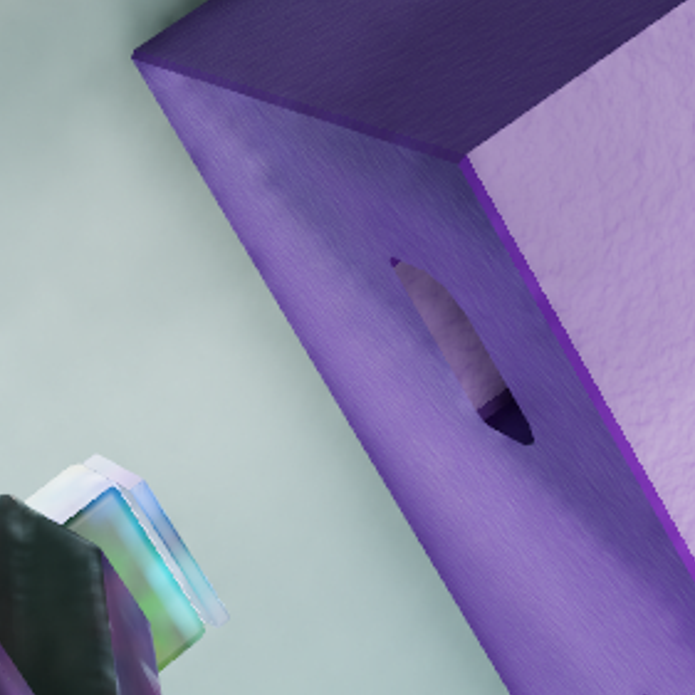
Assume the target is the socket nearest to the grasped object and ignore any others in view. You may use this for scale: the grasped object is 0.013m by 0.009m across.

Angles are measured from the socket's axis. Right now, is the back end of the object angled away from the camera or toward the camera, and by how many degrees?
Toward the camera, 4 degrees

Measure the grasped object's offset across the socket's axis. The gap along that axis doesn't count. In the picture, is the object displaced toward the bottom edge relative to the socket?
No

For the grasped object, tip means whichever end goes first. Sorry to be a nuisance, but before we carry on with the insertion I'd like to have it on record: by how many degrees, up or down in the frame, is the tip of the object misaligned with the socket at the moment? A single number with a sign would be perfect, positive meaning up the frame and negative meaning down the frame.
+3°
